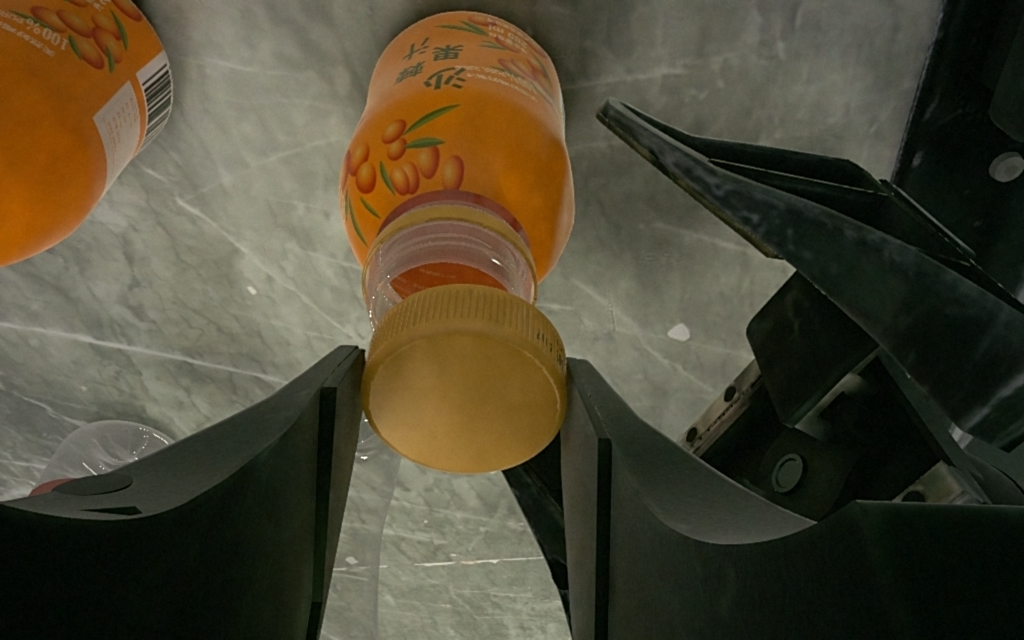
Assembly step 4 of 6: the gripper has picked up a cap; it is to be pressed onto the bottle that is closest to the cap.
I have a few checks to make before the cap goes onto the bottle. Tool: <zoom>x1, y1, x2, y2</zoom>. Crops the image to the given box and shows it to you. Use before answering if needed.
<zoom>310, 170, 670, 530</zoom>
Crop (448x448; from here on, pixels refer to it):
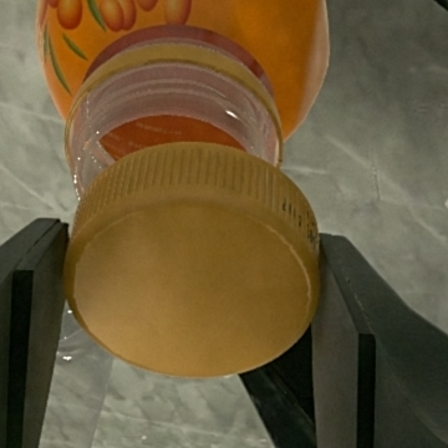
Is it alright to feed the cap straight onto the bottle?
No. Swing the cap's tail end 2° away from the camera, pivoting on its leading end. Shift the cap 5 mm left. Then push it straight on.
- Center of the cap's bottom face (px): [196, 242]
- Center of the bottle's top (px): [170, 187]
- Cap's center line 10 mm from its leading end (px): [192, 284]
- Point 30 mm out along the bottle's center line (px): [159, 315]
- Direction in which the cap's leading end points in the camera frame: [0.02, -0.61, 0.79]
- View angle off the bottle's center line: 40°
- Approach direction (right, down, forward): [-0.01, -0.64, 0.77]
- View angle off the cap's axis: 41°
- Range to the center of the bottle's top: 15.8 cm
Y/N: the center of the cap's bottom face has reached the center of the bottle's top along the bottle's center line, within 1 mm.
No
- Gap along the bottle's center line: 14 mm
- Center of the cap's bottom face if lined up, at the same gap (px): [166, 241]
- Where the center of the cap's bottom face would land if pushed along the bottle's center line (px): [199, 188]
